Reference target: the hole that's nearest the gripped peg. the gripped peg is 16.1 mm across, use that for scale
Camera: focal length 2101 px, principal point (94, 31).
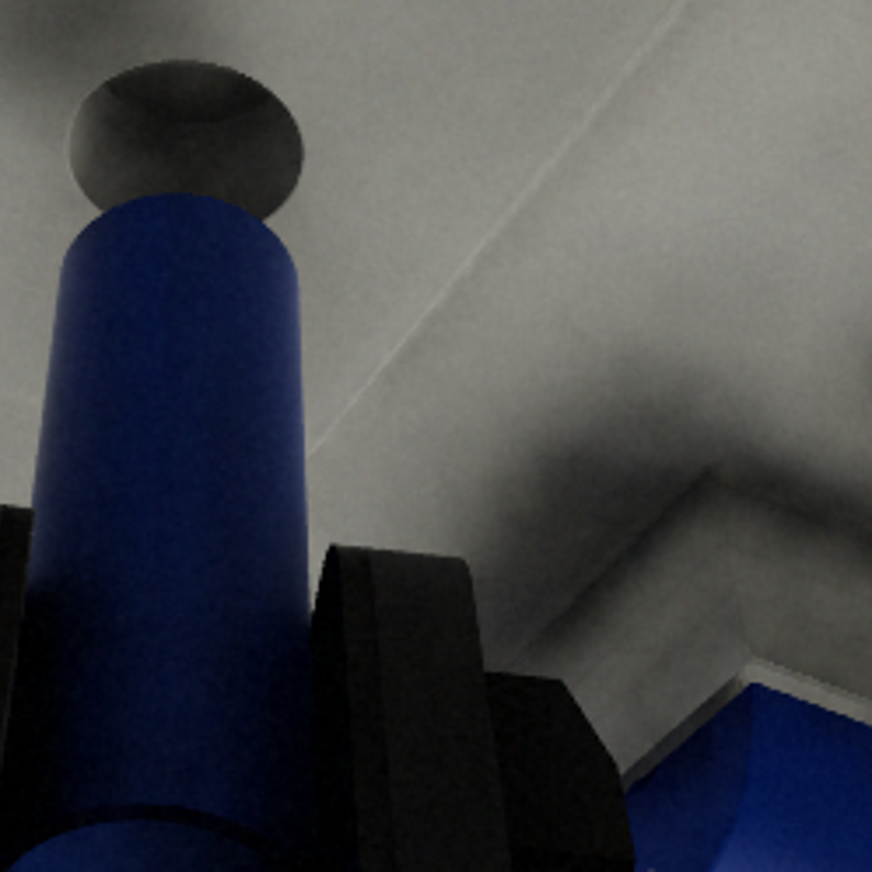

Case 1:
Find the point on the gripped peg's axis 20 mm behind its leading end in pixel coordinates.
(169, 496)
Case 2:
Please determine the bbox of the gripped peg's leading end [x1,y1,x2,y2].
[60, 189, 299, 380]
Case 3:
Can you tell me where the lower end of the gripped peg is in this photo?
(178, 287)
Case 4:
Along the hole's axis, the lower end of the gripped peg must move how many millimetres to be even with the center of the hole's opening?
13 mm
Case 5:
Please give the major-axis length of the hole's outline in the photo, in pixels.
234
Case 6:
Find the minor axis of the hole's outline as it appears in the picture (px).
176
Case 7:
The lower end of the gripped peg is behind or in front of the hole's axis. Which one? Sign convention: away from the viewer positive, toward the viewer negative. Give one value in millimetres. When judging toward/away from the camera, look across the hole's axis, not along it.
0
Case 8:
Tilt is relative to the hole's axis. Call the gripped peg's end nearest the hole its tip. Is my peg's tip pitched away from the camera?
Yes.
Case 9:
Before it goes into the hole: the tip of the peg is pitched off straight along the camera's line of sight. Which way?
Away from the lens
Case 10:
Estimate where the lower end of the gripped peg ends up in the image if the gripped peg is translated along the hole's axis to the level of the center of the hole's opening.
(186, 156)
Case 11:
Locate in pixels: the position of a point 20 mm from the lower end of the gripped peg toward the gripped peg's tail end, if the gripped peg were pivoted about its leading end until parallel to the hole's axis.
(164, 522)
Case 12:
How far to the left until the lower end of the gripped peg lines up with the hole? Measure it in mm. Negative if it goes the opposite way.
0
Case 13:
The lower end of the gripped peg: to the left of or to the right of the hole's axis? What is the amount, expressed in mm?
0 mm
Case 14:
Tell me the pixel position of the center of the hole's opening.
(184, 154)
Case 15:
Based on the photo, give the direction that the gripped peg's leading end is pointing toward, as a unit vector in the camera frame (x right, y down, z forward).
[0.06, -0.51, 0.86]
